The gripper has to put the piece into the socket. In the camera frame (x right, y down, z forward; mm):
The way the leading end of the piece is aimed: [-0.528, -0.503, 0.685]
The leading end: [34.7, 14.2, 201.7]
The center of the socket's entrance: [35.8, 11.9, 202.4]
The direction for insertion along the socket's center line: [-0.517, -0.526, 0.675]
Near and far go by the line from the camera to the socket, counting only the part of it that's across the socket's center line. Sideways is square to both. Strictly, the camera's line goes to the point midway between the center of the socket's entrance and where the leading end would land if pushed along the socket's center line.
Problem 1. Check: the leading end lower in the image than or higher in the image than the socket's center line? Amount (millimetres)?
Lower, 2 mm
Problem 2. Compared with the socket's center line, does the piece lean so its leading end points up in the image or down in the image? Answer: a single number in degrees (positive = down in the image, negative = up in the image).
+1
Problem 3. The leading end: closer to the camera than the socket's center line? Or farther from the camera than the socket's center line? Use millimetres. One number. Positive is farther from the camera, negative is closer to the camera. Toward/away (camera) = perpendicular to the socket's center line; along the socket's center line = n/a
0
